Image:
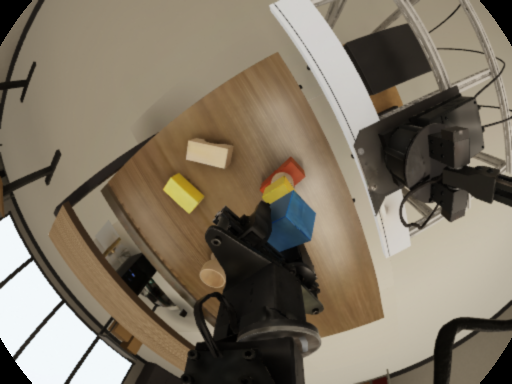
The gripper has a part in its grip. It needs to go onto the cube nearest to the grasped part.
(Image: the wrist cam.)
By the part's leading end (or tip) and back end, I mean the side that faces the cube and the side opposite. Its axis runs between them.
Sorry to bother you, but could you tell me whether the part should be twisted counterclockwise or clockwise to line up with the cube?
Clockwise

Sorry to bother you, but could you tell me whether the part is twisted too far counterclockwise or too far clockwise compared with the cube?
Counterclockwise

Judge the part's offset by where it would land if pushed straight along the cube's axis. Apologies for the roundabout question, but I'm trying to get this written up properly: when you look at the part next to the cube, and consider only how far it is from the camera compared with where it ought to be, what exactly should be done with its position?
Move it farther from the camera

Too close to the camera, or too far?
Too close.

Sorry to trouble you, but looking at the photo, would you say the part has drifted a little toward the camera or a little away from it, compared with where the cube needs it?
toward

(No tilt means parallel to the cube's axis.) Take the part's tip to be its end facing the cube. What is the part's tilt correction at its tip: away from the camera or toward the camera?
The tip needs 18° away from the camera.

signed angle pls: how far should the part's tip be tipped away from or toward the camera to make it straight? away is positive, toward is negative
+18°

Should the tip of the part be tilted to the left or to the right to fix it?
The tip should be tilted to the left.

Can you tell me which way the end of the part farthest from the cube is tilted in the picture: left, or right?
Left
